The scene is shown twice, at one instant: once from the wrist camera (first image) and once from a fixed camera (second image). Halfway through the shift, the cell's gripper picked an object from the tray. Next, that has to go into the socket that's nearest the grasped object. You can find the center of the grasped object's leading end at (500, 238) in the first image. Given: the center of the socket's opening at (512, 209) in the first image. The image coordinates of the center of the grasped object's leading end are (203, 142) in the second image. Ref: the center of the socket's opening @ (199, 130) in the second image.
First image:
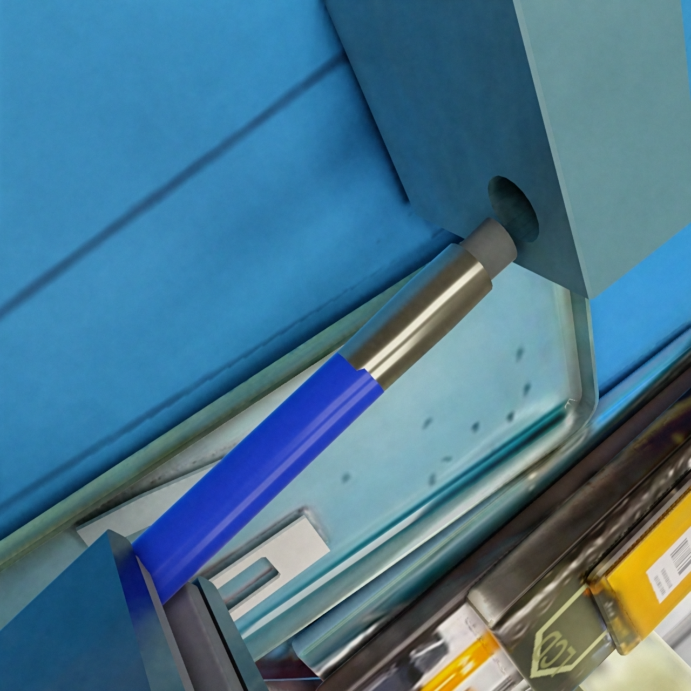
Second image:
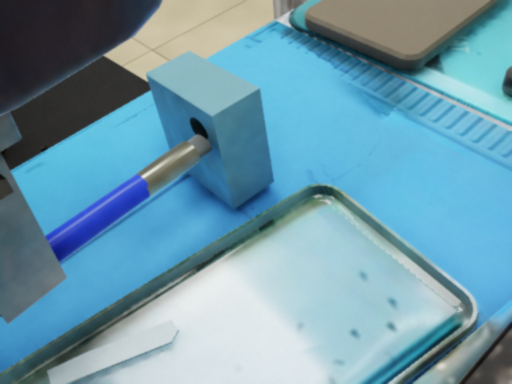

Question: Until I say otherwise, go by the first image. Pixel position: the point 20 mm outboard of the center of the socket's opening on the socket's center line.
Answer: (397, 296)
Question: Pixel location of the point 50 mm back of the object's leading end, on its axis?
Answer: (239, 486)
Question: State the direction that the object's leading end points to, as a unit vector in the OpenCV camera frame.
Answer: [0.73, -0.68, 0.08]
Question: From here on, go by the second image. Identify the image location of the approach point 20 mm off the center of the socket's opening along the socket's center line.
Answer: (151, 158)
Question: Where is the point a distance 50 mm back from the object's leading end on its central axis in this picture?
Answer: (83, 227)
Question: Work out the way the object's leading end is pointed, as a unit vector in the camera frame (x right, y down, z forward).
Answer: [0.67, -0.55, 0.49]
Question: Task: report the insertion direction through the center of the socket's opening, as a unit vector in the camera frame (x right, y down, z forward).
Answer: [0.76, -0.52, 0.40]
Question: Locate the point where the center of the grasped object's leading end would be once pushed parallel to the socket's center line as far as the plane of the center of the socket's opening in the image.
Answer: (207, 140)
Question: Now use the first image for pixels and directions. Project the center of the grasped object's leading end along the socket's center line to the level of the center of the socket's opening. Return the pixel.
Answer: (510, 231)
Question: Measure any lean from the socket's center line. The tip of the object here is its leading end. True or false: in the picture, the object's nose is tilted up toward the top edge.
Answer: True
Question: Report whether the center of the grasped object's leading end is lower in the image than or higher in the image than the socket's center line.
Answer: lower
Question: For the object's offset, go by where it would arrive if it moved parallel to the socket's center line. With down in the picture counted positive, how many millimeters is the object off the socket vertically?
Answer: 2 mm
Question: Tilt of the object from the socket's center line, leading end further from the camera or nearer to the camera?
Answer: nearer
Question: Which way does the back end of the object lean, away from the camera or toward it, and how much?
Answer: Away from the camera, 3 degrees.
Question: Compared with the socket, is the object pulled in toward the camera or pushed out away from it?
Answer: Pushed out
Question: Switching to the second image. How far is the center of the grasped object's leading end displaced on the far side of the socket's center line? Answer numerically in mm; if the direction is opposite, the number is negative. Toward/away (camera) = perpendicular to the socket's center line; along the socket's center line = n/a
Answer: -2
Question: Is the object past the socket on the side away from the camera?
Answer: No
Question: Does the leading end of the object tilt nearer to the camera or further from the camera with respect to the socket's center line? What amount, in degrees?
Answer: further, 6°
